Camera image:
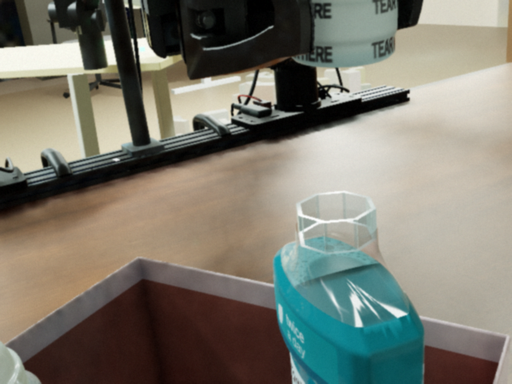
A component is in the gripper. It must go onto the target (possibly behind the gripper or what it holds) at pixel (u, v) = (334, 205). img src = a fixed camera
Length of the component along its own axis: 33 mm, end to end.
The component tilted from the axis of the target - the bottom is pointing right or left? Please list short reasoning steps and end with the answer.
Bottom at (341, 54)
10 mm back along its center line: (341, 21)
If it were straight, that would be at (340, 21)
The difference has a component of 1.1 px right
At about 3.4 px/mm, that's 1.1 / 3.4 = 0.3 mm
Its top leans asin(0.3 / 10) = 2° that way, so its bottom points left
Answer: Left
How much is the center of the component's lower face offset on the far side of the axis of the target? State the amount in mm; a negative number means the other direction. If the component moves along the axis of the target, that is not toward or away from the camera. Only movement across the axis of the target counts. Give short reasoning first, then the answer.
Bottom at (341, 54), target at (334, 205)
Gap along the axis ≈ 47.5 mm
Pushed straight on, it lands at (347, 198)
Its miss has a component of 6.7 px to the far side
Scale that way ≈ 1.18 px/mm
Offset = 6.7 / 1.18 = 5.7 mm
Answer: +5.7
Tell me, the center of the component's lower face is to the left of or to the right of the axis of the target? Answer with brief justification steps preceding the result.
Bottom at (341, 54), target at (334, 205)
Gap along the axis ≈ 47.5 mm
Pushed straight on, it lands at (347, 198)
Its miss has a component of 13.3 px right
Scale that way ≈ 3.06 px/mm
Offset = 13.3 / 3.06 = 4.3 mm
Answer: Right
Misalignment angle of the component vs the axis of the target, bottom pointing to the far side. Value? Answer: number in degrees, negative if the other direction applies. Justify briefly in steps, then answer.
If it were straight, the component would be seen about 81° from end-on
It's seen about 76° from end-on
Its top leans 81 - 76 = 5° to the near side, so its bottom points to the far side
Answer: +5
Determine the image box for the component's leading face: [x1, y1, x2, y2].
[289, 43, 394, 68]
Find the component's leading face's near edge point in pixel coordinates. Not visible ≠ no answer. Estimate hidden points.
(342, 68)
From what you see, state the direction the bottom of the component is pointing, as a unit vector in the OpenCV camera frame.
[0.07, 0.89, 0.44]
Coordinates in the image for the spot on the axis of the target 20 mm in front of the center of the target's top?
(331, 147)
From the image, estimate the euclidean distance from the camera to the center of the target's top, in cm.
19.5 cm
